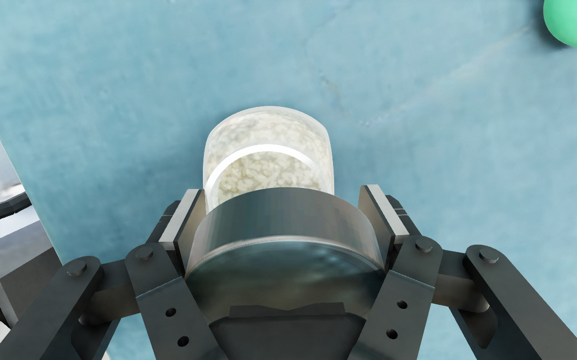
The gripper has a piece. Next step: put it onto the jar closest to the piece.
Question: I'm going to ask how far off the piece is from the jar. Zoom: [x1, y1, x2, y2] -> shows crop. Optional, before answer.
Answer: [130, 60, 430, 360]
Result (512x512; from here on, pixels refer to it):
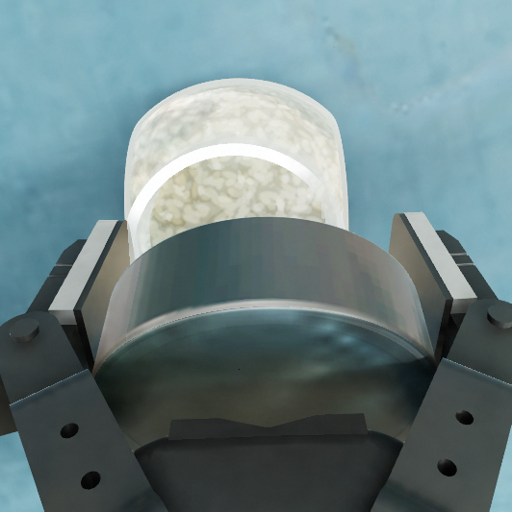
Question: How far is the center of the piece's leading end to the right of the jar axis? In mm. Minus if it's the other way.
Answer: 7
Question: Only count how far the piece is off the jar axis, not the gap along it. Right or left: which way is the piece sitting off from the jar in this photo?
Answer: right
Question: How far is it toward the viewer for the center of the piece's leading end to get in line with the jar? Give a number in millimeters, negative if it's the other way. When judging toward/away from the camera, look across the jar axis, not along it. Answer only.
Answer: 6
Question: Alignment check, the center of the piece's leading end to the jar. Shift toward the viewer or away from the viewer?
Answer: toward
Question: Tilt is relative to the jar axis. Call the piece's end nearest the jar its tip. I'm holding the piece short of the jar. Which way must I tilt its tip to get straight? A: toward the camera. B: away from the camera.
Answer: B
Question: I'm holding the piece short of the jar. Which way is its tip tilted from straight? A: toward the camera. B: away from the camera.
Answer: A
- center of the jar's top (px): [235, 256]
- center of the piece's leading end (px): [264, 325]
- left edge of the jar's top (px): [121, 253]
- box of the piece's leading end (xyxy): [110, 214, 418, 401]
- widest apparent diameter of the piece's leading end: 309 px
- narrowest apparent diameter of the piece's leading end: 186 px
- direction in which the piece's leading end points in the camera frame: [-0.02, -0.66, 0.75]
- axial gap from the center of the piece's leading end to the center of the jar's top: 29 mm
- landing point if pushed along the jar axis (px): [262, 276]
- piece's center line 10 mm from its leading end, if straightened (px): [265, 348]
